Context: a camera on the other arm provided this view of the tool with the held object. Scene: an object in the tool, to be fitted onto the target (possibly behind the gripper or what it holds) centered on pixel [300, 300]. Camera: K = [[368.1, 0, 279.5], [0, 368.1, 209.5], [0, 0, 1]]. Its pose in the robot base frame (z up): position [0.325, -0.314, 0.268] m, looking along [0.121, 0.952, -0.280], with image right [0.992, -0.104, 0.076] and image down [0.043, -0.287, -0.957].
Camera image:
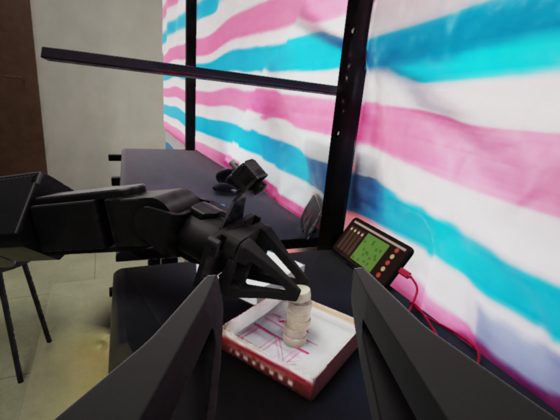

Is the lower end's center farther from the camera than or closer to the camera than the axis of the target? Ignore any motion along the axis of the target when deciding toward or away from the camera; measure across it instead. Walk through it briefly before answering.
Lower end at [298, 298], target at [300, 300]
Gap along the axis ≈ 6.0 mm
Pushed straight on, it lands at [298, 303]
Its miss has a component of 3.2 px closer to the camera
Scale that way ≈ 0.46 px/mm
Offset = 3.2 / 0.46 = 7.0 mm
So: closer

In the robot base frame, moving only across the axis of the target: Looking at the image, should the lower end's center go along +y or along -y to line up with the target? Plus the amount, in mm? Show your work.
Move right ≈ 2.0 mm, along [0.98, -0.21, 0.00]
Move farther from the camera ≈ 6.9 mm, along [0.21, 0.98, 0.00]
y: 2.0 × -0.21 + 6.9 × 0.98 = 6.3 mm
So: +y, 6.3 mm

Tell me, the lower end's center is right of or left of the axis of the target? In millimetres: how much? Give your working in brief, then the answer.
Lower end at [298, 298], target at [300, 300]
Gap along the axis ≈ 6.0 mm
Pushed straight on, it lands at [298, 303]
Its miss has a component of 1.9 px left
Scale that way ≈ 0.91 px/mm
Offset = 1.9 / 0.91 = 2.1 mm
So: left, 2.1 mm

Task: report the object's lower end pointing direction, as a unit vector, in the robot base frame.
[0.15, -0.08, -0.99]

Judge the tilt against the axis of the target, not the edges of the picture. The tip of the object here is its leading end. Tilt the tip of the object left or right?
Left

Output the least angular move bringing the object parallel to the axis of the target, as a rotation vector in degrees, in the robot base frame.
[5, 8, 0]

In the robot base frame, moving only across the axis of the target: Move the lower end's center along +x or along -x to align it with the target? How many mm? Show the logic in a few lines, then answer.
Move right ≈ 2.0 mm, along [0.98, -0.21, 0.00]
Move farther from the camera ≈ 6.9 mm, along [0.21, 0.98, 0.00]
x: 2.0 × 0.98 + 6.9 × 0.21 = 3.4 mm
So: +x, 3.4 mm

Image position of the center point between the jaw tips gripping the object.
[303, 290]

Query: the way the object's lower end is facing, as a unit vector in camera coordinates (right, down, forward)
[0.08, 0.97, 0.22]

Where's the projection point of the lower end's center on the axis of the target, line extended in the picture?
[300, 295]
